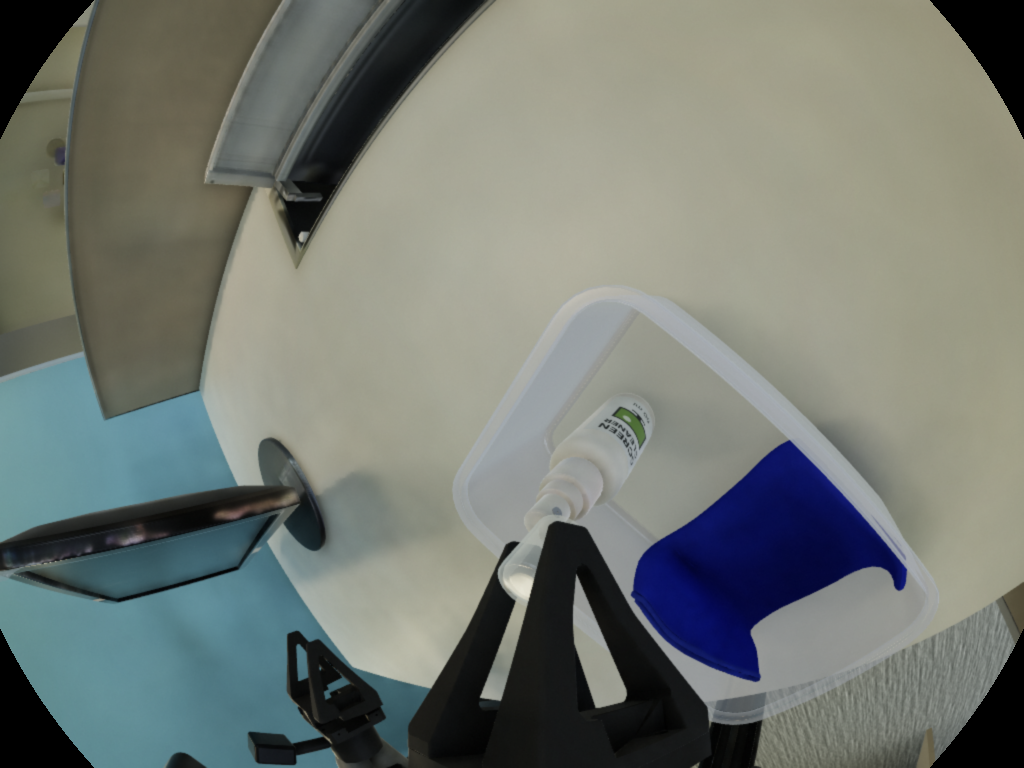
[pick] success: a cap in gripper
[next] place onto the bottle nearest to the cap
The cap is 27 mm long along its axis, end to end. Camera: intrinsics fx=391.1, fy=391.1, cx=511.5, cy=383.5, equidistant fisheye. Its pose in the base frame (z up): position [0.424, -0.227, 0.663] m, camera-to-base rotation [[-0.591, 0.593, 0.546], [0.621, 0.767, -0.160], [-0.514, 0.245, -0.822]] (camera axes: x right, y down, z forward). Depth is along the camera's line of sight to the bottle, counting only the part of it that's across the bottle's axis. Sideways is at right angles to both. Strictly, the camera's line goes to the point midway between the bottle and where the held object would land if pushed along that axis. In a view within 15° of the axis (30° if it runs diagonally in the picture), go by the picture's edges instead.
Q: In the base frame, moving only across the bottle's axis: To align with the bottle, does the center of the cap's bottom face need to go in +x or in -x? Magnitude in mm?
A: 7.7 mm +x
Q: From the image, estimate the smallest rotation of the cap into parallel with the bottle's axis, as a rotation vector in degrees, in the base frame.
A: [2, -3, 0]
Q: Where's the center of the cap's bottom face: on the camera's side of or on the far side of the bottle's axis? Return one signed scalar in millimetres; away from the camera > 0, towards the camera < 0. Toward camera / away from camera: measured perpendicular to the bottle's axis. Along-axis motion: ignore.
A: -5.2
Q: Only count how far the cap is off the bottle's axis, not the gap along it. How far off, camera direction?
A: 5.2 mm too close to the camera.
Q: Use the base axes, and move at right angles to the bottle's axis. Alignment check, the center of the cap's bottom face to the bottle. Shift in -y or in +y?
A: -y
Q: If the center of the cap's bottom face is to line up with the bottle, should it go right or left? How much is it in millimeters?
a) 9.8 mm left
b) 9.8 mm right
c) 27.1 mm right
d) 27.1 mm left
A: a
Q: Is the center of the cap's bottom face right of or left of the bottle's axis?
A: right
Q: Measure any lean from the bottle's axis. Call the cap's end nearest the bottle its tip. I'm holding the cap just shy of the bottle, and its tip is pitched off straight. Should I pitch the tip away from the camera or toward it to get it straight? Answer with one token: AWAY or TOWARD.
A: AWAY
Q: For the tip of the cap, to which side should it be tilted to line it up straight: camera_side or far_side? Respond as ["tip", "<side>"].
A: ["tip", "far_side"]
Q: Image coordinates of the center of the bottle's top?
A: (538, 526)
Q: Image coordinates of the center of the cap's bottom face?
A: (563, 538)
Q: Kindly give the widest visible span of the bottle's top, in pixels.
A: 36
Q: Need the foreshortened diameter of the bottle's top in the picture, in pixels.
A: 26
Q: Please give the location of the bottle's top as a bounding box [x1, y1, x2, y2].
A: [522, 510, 555, 541]
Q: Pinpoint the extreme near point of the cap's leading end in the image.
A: (577, 522)
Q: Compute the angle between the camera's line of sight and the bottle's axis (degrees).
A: 44
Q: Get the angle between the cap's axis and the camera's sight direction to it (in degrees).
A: 47
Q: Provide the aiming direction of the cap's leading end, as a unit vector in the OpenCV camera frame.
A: [0.53, -0.30, 0.79]
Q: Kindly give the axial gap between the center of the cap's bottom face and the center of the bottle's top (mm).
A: 2.4
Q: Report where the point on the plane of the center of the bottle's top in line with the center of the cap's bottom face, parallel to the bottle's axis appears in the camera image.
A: (566, 534)
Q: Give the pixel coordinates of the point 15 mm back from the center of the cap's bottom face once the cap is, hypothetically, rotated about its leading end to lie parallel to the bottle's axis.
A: (544, 563)
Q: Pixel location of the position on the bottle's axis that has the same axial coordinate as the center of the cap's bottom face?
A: (535, 529)
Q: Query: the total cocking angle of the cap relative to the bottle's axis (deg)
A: 4
